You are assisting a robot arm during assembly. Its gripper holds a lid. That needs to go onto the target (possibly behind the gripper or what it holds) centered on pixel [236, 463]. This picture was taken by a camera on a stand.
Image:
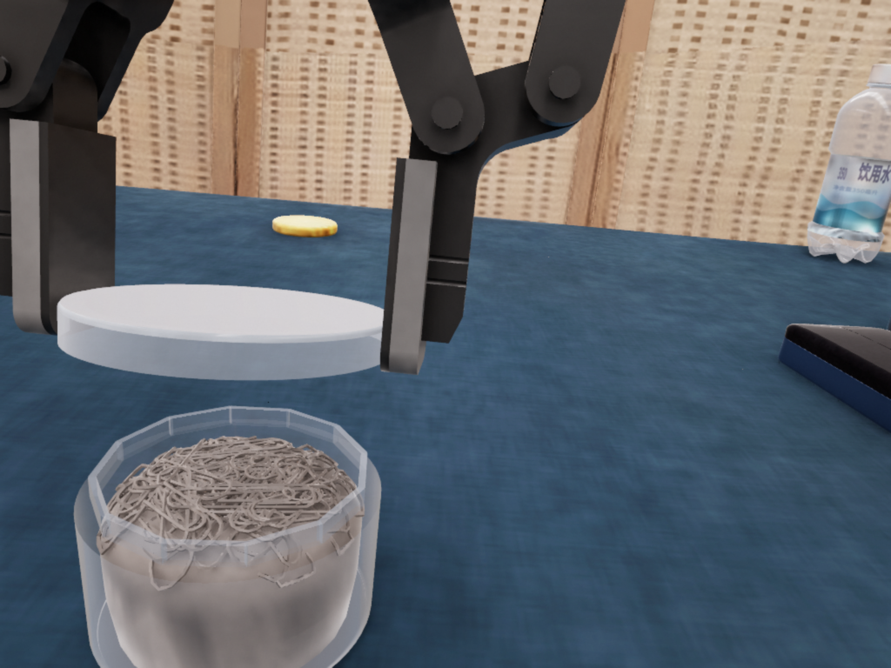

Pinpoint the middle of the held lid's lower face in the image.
(236, 340)

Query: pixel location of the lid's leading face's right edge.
(388, 346)

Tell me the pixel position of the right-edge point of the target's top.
(367, 455)

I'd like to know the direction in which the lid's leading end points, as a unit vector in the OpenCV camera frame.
[-0.09, 0.98, 0.17]

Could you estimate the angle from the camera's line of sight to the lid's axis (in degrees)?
79

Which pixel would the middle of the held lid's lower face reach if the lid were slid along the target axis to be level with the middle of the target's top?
(237, 457)

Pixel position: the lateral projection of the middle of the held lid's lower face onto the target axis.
(235, 345)

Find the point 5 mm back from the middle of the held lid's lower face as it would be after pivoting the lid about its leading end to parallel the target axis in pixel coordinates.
(236, 316)

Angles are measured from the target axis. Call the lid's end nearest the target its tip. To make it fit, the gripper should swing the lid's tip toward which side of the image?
Right

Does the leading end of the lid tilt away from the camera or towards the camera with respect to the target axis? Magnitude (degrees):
9° towards

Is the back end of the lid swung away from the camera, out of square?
Yes

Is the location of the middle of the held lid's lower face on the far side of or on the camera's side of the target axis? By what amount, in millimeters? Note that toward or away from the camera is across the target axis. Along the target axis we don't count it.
2.6 mm to the far side

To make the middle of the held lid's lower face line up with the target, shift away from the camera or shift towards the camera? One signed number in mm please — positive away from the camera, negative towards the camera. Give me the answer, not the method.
-2.6
